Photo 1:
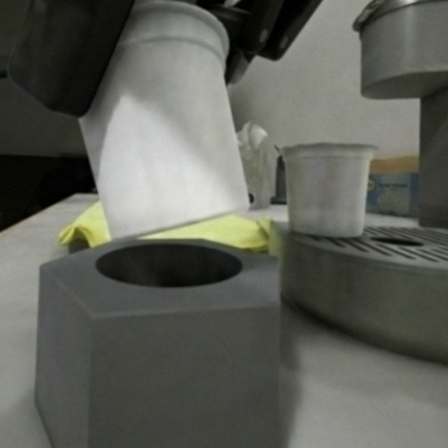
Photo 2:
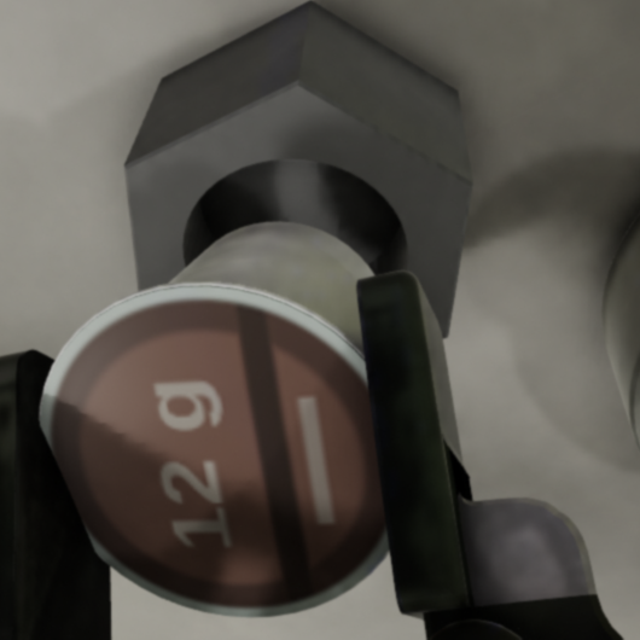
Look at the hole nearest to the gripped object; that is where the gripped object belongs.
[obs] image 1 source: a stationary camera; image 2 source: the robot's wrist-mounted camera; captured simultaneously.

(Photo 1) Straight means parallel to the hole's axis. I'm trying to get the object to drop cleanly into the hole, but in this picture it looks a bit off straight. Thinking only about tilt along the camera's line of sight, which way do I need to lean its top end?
Toward the camera
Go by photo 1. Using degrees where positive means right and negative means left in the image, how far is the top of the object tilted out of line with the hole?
-15°
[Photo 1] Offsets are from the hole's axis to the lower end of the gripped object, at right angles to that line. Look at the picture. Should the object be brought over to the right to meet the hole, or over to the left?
left
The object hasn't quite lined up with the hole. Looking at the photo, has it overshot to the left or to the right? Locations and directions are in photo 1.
It has overshot to the right.
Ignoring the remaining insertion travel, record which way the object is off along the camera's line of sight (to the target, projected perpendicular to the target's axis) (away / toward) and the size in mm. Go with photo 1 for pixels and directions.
Toward, 5.0 mm
